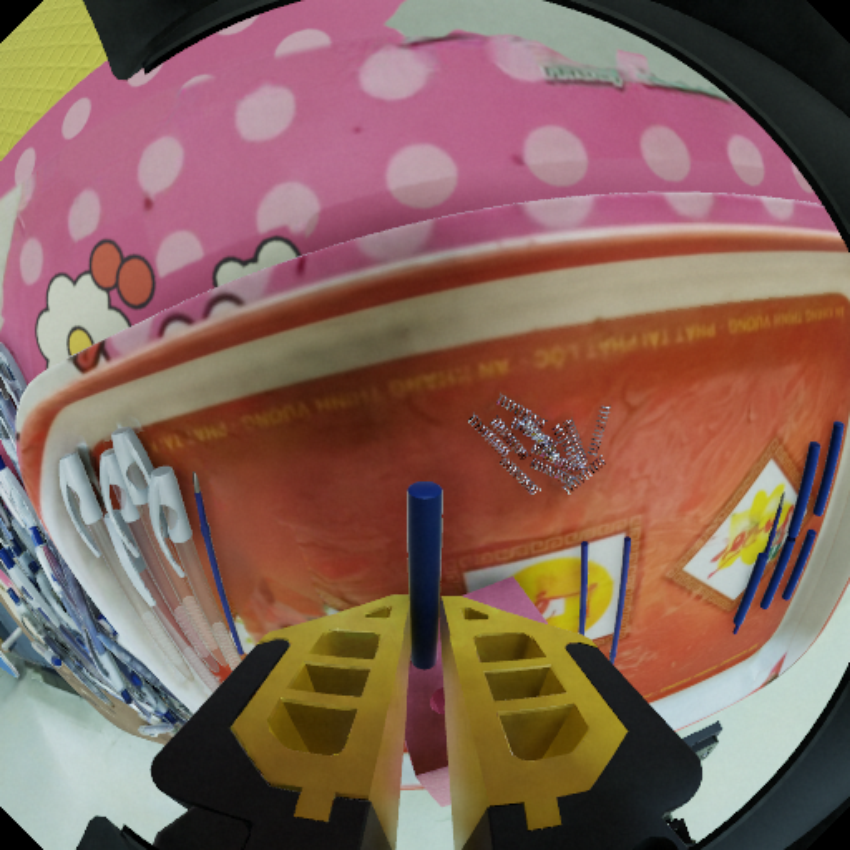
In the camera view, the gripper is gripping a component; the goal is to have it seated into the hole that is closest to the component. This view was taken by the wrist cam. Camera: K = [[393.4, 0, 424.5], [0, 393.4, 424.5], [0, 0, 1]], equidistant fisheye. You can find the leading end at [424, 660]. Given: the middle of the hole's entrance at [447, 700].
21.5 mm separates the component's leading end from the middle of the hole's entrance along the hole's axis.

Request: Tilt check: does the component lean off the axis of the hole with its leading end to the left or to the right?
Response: left
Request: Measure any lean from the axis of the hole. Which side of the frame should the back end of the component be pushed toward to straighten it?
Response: Left
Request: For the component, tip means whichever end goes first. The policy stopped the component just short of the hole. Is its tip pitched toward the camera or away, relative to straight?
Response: Its tip is pitched away from the camera.
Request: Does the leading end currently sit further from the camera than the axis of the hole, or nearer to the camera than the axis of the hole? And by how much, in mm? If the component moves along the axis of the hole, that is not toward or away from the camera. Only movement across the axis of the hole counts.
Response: further, 2.2 mm
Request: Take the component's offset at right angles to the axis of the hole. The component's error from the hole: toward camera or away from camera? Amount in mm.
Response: Away from camera, 2.2 mm.
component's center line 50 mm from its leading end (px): [424, 509]
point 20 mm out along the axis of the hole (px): [434, 666]
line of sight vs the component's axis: 34.6°
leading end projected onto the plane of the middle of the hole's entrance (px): [438, 697]
